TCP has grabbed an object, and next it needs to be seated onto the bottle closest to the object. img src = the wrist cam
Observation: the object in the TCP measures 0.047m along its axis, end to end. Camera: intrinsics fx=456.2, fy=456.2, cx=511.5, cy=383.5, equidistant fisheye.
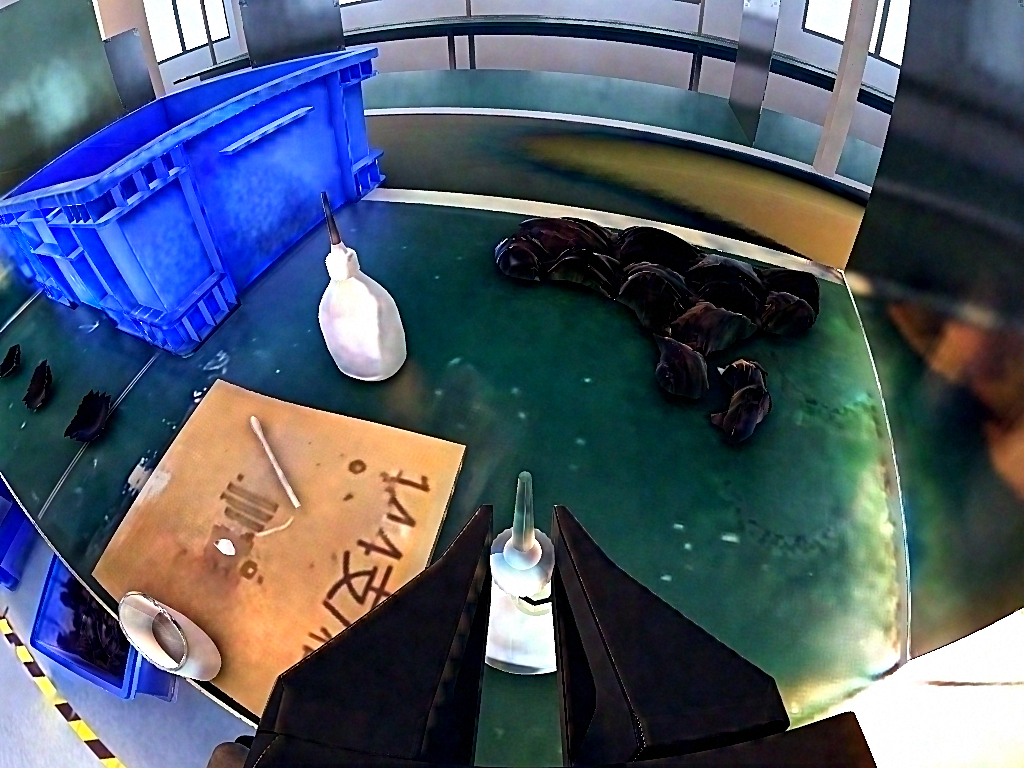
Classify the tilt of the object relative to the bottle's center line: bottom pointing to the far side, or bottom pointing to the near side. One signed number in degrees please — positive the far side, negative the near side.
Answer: -2

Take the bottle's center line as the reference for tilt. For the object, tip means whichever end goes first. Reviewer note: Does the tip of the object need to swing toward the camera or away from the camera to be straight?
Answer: The tip needs to swing 2° away from the camera.

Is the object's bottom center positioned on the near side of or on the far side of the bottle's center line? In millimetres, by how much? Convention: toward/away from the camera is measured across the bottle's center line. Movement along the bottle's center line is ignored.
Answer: Far side, 3.1 mm
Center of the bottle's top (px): x=537, y=583
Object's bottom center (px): x=521, y=568
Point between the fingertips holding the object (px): x=522, y=522
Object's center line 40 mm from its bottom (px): x=524, y=495
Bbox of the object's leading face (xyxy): [490, 539, 553, 597]
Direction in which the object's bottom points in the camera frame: [0.01, 0.68, 0.73]

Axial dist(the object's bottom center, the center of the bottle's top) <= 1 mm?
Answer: No
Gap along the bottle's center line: 3.3 mm
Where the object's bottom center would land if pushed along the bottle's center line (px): x=521, y=571
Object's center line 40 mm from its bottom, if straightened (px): x=522, y=500
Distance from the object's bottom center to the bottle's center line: 5.3 mm
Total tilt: 2 deg
